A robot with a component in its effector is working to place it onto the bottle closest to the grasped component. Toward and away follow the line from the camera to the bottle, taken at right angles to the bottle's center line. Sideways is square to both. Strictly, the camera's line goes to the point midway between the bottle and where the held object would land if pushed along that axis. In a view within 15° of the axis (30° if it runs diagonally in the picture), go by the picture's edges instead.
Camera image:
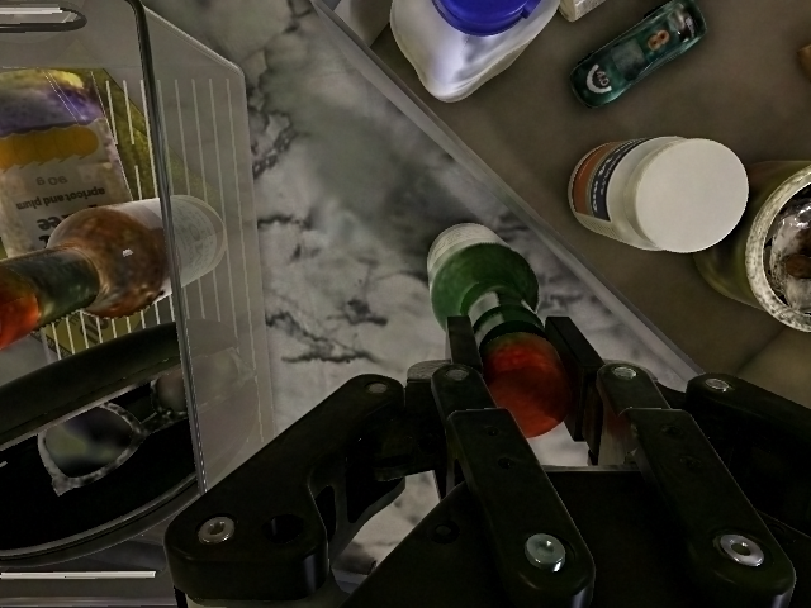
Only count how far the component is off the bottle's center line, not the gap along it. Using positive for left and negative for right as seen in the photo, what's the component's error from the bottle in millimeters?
+1.7 mm

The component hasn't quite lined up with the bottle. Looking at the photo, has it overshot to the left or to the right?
It has overshot to the left.

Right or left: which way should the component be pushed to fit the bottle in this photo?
It should be pushed to the right.

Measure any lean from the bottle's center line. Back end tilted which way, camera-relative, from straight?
Away from the camera.
